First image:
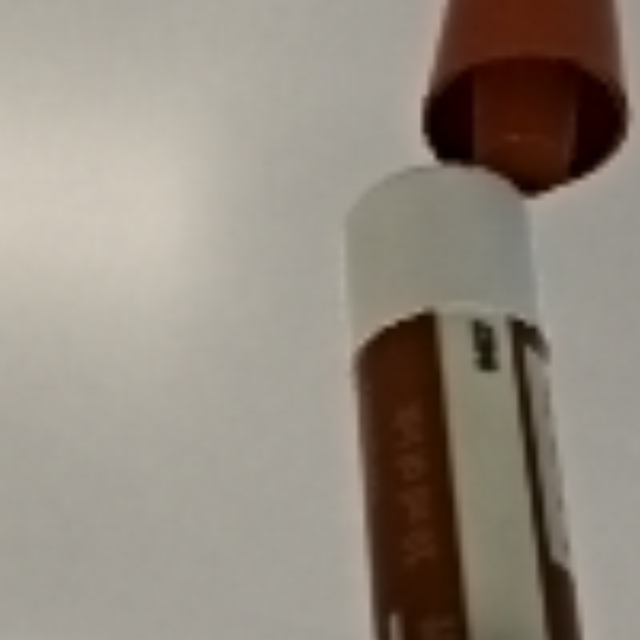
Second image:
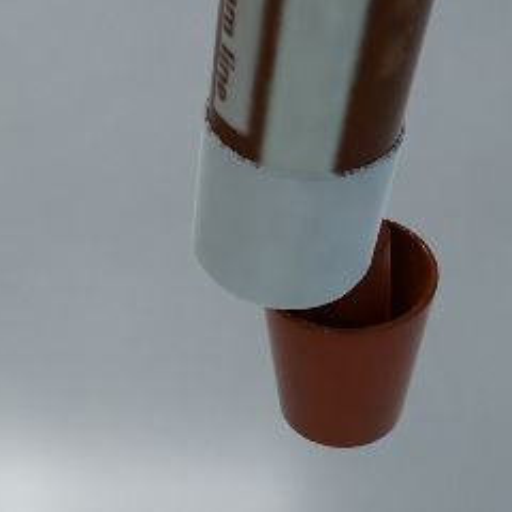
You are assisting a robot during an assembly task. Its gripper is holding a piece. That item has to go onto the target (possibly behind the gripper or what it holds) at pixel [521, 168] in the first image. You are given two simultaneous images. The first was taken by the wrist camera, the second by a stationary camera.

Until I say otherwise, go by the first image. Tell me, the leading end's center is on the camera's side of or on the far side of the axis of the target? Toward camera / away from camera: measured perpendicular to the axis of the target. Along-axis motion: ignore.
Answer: Far side
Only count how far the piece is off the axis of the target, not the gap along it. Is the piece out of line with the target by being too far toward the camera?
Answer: No
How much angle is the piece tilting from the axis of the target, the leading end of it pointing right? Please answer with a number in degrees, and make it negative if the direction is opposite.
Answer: -8.0
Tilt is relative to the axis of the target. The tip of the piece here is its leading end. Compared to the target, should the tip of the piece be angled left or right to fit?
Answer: Right.
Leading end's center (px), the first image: [433, 223]
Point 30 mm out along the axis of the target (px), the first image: [507, 435]
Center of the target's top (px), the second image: [348, 232]
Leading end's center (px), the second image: [279, 250]
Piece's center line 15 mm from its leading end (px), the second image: [300, 130]
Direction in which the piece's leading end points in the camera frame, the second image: [0.03, 0.68, 0.73]
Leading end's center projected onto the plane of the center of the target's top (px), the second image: [279, 270]
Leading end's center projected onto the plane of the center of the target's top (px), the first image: [435, 200]
